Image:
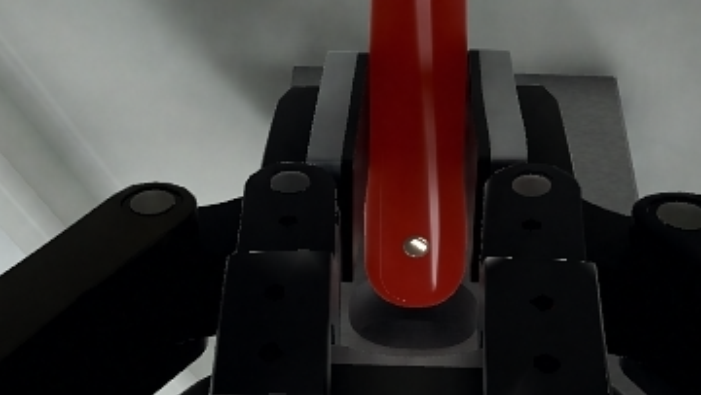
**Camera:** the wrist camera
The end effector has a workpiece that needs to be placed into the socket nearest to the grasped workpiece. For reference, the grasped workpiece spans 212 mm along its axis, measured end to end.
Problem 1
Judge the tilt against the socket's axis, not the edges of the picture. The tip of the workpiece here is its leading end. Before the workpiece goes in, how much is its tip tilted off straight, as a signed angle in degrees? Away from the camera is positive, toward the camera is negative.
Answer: -10°
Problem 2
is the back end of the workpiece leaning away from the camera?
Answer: yes
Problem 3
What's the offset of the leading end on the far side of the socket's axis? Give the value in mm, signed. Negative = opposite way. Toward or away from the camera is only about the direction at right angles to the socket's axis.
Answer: 0.5
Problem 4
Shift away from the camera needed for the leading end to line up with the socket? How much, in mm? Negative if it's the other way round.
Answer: -0.5
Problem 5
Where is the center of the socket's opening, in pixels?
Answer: (413, 310)
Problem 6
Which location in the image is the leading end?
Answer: (414, 299)
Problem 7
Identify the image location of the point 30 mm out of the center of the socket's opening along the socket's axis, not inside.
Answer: (420, 194)
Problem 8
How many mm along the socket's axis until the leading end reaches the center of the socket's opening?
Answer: 2.6 mm
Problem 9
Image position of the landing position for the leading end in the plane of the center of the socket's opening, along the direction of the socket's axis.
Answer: (413, 308)
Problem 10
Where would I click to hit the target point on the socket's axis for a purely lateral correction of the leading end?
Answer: (414, 301)
